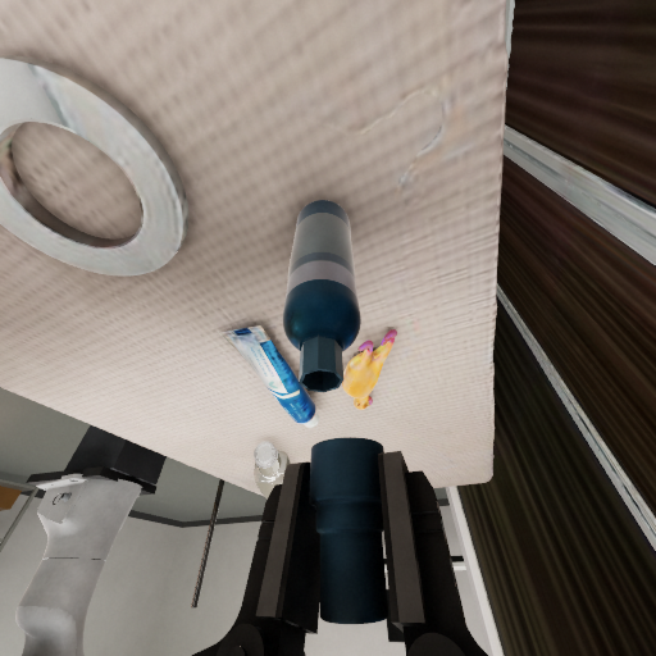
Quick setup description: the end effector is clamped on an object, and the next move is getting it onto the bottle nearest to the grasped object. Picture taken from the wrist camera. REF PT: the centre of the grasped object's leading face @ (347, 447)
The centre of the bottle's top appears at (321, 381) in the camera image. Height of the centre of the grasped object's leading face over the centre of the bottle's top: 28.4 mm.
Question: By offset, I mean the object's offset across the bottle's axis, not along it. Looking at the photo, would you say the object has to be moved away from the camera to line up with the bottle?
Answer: Yes
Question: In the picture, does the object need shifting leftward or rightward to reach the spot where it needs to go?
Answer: It needs shifting leftward.
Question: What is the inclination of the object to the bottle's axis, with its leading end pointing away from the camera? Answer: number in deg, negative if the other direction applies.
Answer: -5
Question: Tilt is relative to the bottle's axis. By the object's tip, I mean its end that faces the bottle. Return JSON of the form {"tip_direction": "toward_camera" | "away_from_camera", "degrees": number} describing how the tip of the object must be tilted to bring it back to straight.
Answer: {"tip_direction": "away_from_camera", "degrees": 5}
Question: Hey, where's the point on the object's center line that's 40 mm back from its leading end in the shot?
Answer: (358, 609)
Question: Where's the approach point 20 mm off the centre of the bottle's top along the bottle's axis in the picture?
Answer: (320, 427)
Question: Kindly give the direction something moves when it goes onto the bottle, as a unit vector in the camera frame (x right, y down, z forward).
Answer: [-0.01, -0.74, 0.68]
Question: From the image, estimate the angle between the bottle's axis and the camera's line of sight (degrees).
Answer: 58°
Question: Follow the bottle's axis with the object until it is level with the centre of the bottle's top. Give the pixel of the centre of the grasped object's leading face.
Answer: (343, 376)
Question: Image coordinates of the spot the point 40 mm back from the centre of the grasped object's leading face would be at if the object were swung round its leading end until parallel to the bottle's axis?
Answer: (355, 610)
